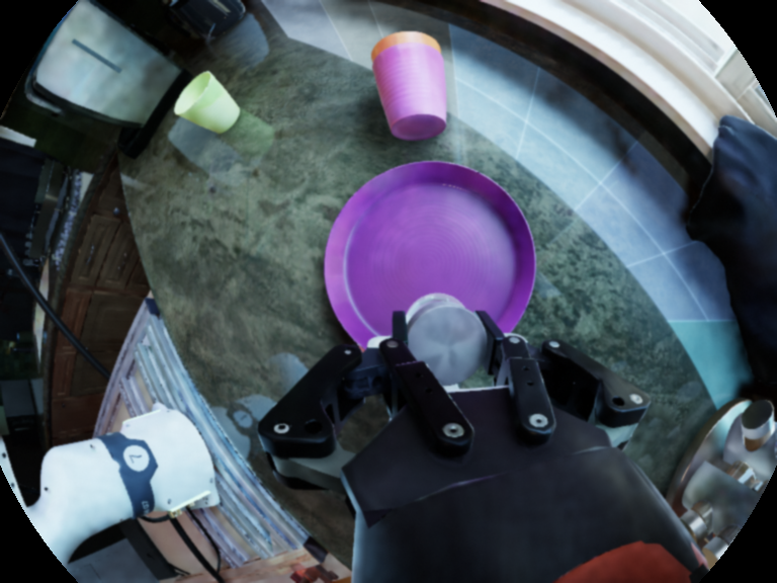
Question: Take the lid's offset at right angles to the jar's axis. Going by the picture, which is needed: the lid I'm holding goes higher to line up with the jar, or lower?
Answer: higher
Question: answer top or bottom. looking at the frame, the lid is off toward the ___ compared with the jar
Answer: bottom
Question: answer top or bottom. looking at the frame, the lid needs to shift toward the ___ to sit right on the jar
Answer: top
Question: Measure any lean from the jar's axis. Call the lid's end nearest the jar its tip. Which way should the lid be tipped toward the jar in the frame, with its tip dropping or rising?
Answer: dropping
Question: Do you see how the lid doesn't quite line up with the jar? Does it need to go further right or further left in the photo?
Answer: It needs to go further left.
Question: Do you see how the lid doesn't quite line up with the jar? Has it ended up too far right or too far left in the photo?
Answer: It's ended up too far right.
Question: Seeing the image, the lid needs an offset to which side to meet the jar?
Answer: The left
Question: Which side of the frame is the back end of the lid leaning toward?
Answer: Right
